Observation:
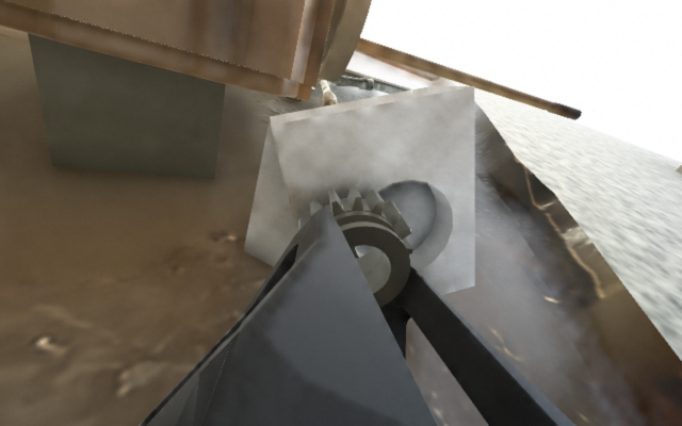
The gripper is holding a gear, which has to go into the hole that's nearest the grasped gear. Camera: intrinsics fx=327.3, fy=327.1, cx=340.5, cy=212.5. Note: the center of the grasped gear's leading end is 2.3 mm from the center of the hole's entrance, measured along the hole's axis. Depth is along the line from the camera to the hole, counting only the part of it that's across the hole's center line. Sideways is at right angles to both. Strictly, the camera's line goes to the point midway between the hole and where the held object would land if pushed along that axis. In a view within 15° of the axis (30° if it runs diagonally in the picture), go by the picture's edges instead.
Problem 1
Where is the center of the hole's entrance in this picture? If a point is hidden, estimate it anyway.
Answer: (404, 231)

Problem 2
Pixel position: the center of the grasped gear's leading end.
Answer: (350, 237)

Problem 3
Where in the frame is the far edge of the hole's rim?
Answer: (428, 265)

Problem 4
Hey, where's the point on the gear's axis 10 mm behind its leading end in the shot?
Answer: (354, 251)

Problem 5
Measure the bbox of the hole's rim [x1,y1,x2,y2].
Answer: [353, 180, 452, 276]

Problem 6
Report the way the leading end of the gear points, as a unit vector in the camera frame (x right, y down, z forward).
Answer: [-0.12, -0.39, 0.91]

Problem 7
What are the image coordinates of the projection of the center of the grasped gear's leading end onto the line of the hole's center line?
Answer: (406, 233)

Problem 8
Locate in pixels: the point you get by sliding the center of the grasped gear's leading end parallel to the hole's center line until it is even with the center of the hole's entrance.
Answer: (348, 235)

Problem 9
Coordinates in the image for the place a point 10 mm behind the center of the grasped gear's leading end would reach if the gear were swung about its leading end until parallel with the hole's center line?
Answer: (357, 250)

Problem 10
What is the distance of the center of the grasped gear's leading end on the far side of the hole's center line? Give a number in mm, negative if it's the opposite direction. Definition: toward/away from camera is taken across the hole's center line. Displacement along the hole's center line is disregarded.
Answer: -12.6

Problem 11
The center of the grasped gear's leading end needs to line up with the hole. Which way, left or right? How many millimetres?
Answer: 17.3 mm right

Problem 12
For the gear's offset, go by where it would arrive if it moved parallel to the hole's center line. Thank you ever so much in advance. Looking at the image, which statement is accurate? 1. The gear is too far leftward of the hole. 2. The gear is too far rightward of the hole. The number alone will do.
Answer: 1
